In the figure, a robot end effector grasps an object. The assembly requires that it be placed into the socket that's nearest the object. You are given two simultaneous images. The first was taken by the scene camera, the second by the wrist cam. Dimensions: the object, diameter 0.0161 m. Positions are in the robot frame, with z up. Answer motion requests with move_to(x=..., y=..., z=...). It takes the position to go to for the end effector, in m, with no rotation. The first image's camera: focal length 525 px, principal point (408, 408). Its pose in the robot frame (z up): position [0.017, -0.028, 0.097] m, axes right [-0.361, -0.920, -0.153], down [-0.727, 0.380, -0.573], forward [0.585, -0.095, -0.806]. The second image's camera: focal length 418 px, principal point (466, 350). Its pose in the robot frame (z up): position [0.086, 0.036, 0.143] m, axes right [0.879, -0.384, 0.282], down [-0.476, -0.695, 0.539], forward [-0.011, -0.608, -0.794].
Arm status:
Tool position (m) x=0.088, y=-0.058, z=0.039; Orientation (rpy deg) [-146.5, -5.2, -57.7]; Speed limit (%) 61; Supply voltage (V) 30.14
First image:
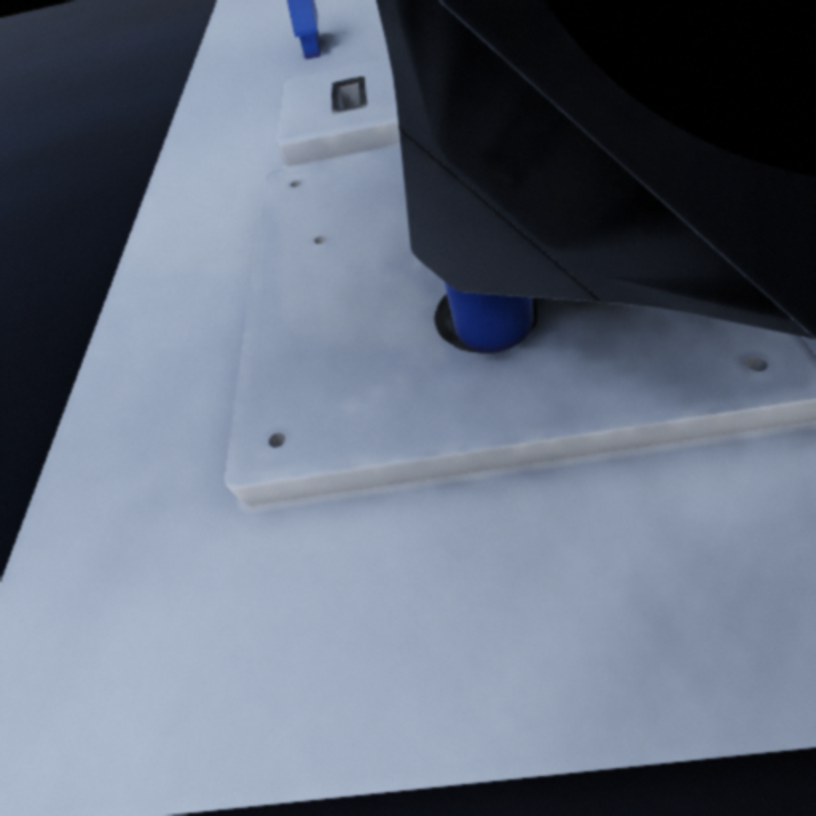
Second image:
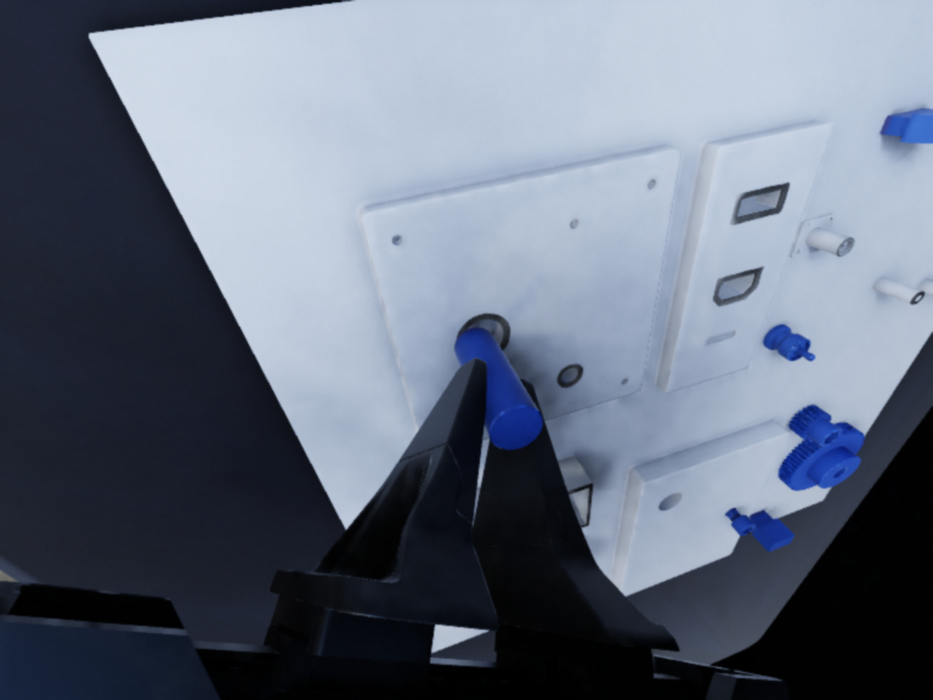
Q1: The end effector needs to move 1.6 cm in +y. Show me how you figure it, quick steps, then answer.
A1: Now at x=0.088, y=-0.058, z=0.039
Move by x=0.000, y=0.016, z=0.000
x: 0.088 + 0.000 = 0.088
y: -0.058 + 0.016 = -0.042
z: 0.039 + 0.000 = 0.039
So: move_to(x=0.088, y=-0.042, z=0.039)
